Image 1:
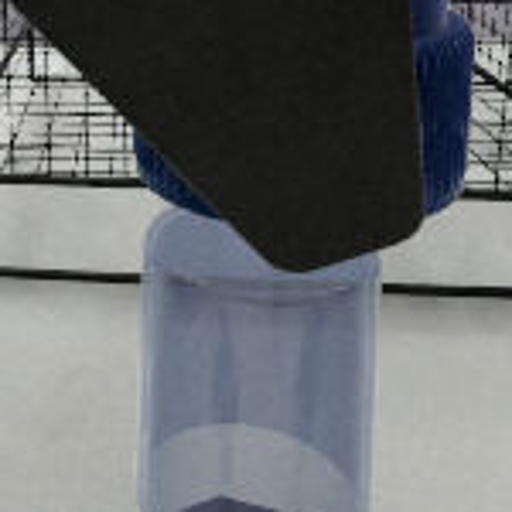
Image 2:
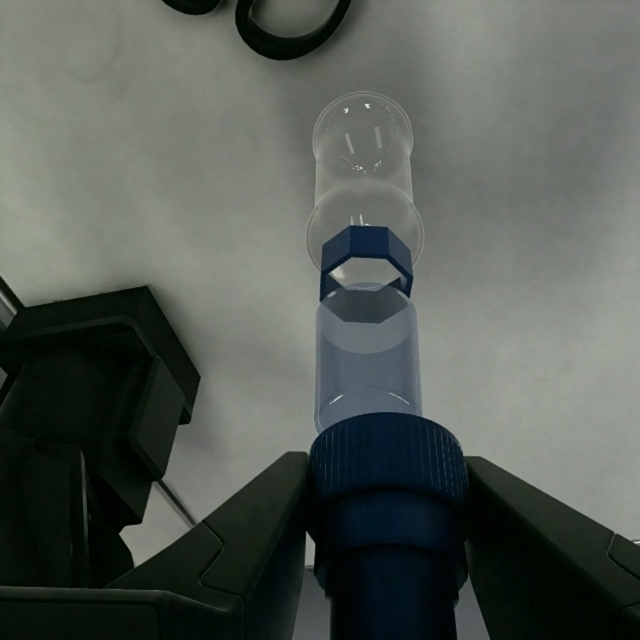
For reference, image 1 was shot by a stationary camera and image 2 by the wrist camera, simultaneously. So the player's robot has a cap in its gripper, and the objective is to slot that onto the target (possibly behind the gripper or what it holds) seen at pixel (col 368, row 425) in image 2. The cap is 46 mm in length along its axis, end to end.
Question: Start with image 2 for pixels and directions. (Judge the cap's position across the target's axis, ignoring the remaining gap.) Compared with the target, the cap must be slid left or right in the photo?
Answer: Left

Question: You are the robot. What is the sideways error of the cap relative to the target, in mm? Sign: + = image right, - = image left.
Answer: +2.9 mm

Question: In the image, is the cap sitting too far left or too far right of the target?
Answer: Right

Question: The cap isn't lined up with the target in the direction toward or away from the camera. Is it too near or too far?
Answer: Too far
